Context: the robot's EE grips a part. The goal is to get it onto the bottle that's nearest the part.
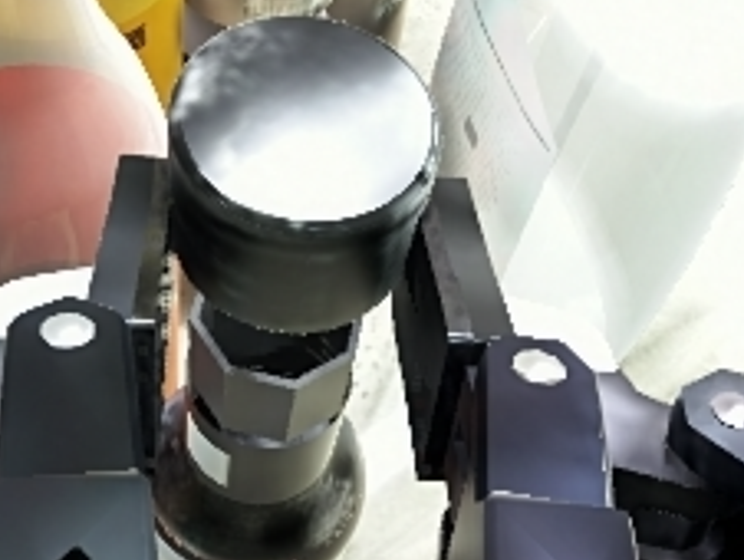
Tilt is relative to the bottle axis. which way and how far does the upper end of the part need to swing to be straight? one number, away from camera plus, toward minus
+3°

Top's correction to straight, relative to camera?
3° away from the camera.

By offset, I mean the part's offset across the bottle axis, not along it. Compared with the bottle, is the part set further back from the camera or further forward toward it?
Further forward

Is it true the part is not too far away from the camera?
Yes

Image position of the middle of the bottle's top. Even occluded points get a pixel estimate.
[279, 308]

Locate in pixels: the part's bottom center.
[290, 223]

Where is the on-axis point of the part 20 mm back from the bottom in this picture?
[302, 135]

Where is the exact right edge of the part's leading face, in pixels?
[413, 240]

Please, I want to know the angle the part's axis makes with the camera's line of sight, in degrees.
32°

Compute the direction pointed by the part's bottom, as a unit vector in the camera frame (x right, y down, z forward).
[-0.08, 0.53, 0.84]

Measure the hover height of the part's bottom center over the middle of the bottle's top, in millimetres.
24.4 mm

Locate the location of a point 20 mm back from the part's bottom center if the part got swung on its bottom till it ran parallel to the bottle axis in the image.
[303, 128]

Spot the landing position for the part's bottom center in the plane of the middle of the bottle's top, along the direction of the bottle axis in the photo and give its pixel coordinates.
[278, 313]
